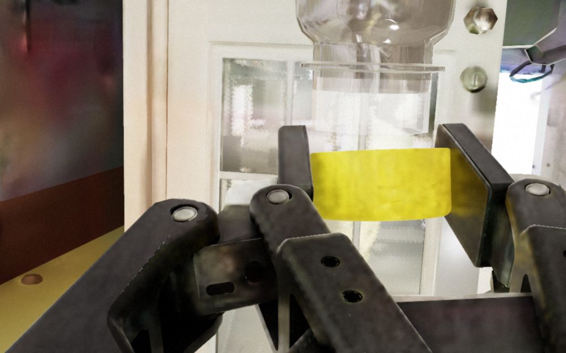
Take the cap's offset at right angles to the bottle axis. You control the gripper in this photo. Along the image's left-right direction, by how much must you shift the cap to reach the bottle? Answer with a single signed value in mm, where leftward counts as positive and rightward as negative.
+3.0 mm
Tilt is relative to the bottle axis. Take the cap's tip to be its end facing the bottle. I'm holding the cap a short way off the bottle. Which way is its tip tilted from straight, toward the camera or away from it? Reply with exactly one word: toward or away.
away
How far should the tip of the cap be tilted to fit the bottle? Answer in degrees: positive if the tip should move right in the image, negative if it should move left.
+5°
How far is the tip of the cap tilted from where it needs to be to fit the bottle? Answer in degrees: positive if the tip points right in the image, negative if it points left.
-5°
